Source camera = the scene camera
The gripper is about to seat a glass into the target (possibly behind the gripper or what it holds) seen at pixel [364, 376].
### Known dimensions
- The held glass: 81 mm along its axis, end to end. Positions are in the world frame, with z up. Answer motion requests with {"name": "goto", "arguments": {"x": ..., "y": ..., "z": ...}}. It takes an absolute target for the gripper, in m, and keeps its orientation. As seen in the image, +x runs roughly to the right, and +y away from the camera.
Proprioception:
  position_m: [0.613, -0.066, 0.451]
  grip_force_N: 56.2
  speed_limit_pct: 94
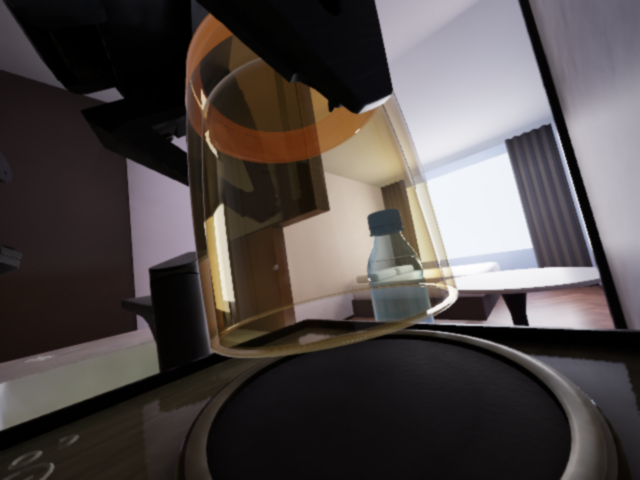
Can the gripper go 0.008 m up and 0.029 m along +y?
{"name": "goto", "arguments": {"x": 0.613, "y": -0.037, "z": 0.459}}

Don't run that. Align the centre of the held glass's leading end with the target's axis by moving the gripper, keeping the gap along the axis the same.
{"name": "goto", "arguments": {"x": 0.619, "y": -0.071, "z": 0.451}}
